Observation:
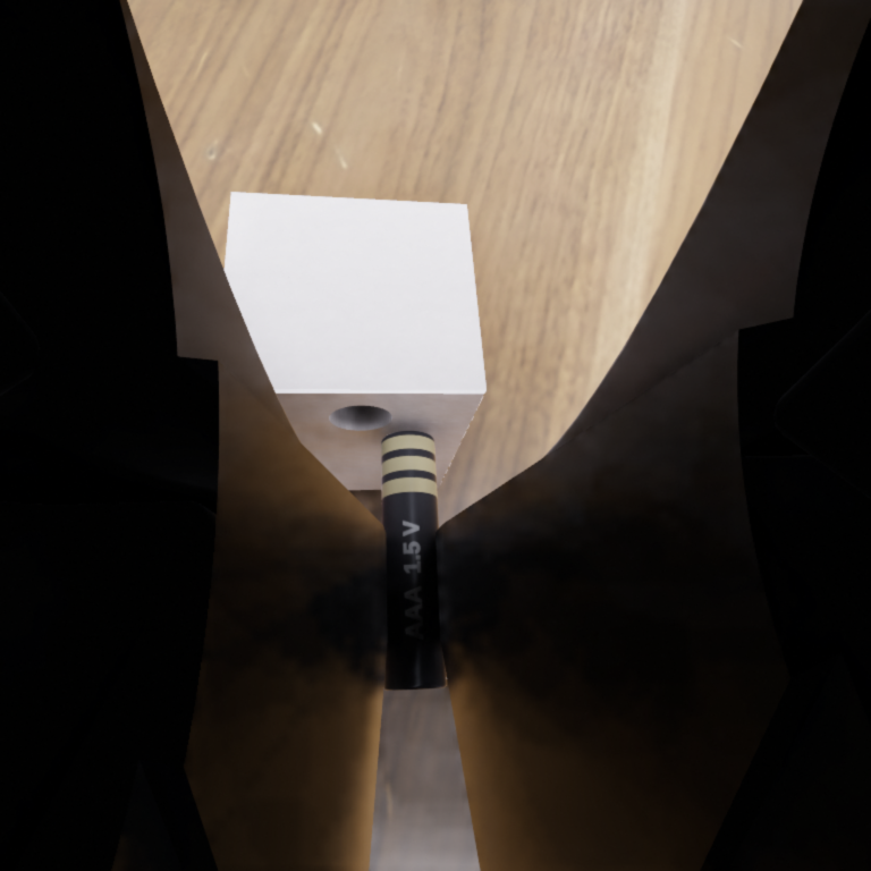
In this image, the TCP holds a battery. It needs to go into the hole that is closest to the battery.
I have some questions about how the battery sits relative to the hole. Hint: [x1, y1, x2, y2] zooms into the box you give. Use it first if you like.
[270, 370, 550, 650]
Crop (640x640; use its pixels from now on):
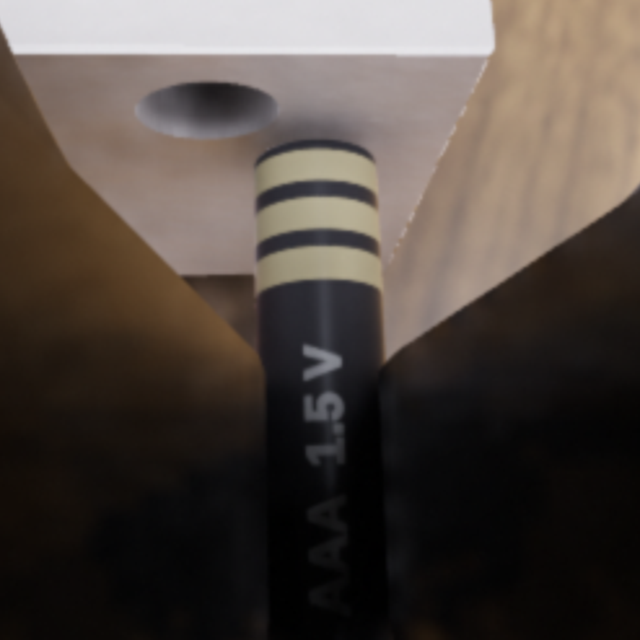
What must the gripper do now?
Move the battery 8.6 mm left and 6.3 mm to the near side. Then slide it straight in.
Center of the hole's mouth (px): [208, 111]
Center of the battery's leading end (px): [314, 150]
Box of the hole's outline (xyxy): [135, 81, 279, 138]
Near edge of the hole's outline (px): [204, 81]
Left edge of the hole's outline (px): [135, 113]
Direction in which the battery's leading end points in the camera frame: [-0.05, -0.92, 0.39]
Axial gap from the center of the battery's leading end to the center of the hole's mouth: 1.1 mm
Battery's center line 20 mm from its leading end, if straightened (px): [326, 387]
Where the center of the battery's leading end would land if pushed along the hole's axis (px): [314, 138]
